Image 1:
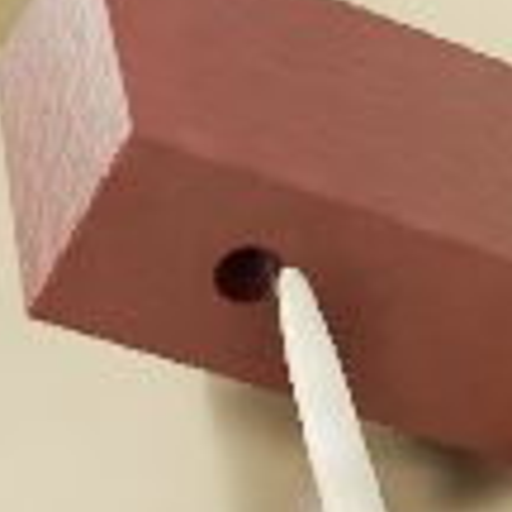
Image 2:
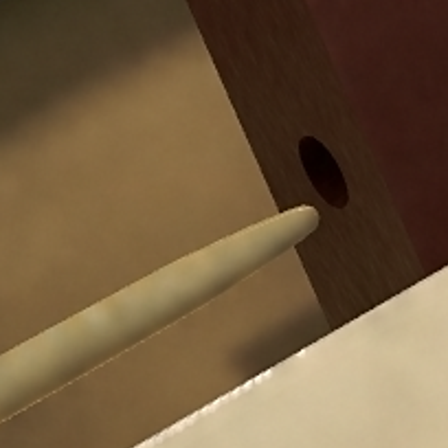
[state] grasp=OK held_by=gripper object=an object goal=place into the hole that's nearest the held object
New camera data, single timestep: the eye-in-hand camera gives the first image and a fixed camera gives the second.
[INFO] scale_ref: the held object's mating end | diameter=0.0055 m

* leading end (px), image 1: (288, 273)
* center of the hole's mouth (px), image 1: (248, 274)
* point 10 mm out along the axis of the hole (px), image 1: (263, 329)
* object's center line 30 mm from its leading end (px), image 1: (338, 451)
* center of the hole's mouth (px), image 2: (323, 172)
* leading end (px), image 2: (315, 213)
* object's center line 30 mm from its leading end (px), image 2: (58, 357)
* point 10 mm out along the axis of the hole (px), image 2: (239, 219)
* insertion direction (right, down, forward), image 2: [0.82, -0.46, 0.34]
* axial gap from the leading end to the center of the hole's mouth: 4 mm
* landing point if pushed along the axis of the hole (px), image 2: (352, 192)
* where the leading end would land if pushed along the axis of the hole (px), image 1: (282, 249)
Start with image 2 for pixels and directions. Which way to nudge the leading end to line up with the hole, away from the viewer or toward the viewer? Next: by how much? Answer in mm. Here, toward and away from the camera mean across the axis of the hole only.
away, 4 mm
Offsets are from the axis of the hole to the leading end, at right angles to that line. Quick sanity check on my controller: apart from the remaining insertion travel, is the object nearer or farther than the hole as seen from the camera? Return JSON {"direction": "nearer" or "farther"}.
{"direction": "nearer"}
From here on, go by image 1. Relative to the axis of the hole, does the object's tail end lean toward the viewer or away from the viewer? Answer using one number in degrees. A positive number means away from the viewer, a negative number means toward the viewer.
-0.1
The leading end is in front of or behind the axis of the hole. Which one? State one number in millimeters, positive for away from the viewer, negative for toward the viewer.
-2
